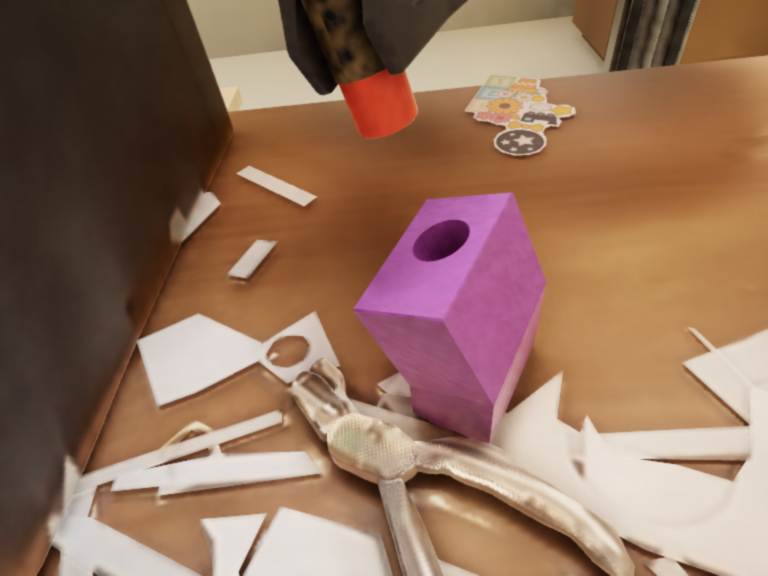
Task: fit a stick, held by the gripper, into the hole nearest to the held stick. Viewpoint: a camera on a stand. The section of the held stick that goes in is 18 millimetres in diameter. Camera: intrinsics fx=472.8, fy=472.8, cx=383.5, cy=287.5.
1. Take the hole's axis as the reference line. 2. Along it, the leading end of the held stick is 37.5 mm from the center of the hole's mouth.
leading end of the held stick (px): [389, 124]
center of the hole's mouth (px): [440, 239]
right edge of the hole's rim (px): [468, 225]
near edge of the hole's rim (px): [448, 256]
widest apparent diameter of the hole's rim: 62 px
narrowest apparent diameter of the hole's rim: 34 px
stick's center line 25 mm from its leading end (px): [352, 25]
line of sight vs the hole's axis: 56.1°
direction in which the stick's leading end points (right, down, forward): [0.35, 0.73, 0.59]
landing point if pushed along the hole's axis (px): [442, 229]
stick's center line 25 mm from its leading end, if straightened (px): [342, 31]
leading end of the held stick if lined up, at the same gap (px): [385, 133]
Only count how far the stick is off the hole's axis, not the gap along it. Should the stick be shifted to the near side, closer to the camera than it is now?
Yes
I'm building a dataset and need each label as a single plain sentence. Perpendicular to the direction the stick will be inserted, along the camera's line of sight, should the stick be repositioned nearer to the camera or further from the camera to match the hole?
It should be repositioned nearer to the camera.
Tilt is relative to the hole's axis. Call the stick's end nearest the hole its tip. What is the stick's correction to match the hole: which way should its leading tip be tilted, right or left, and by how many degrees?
Right, 6.6 degrees
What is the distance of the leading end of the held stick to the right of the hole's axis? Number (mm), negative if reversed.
2
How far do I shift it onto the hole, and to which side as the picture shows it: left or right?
2 mm to the left
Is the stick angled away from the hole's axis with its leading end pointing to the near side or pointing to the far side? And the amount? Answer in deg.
near side, 0.2°
